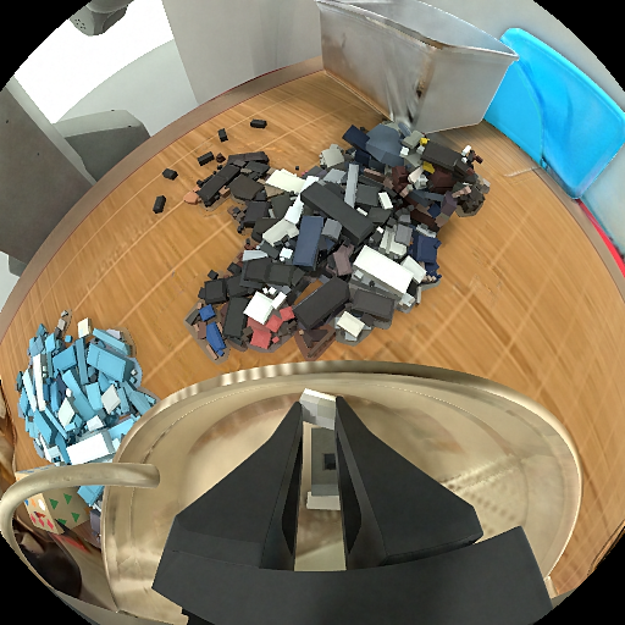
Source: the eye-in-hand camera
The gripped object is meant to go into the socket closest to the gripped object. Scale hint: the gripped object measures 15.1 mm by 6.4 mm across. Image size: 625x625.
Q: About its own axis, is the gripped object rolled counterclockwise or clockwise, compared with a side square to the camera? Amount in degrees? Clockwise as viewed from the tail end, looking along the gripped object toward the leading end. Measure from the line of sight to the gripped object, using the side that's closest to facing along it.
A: 19 deg clockwise
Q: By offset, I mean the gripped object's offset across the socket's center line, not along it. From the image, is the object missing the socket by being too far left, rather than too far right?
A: Yes
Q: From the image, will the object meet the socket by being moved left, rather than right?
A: No
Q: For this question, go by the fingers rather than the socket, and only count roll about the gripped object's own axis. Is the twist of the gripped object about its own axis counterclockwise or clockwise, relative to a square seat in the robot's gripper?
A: clockwise
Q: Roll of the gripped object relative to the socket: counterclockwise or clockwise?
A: clockwise
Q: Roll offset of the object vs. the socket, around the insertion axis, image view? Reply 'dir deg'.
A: cw 21
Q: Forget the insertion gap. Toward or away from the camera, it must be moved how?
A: Toward the camera
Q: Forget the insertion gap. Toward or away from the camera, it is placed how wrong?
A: Too far away from the camera
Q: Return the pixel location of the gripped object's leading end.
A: [319, 420]
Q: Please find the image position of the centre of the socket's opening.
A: [343, 460]
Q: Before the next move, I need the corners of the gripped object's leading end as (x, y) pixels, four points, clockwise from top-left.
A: [306, 410], [338, 418], [334, 430], [301, 420]
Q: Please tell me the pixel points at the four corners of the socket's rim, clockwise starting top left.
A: [323, 453], [360, 452], [362, 467], [324, 469]
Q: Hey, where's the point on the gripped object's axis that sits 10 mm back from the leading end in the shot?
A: [319, 406]
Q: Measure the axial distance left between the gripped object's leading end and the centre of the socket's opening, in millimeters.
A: 28
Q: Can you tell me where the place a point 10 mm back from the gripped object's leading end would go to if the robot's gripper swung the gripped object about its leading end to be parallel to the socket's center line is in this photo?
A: [320, 403]
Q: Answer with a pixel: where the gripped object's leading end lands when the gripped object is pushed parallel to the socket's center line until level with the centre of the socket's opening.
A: [319, 457]
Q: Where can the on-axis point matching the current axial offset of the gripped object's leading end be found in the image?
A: [347, 423]
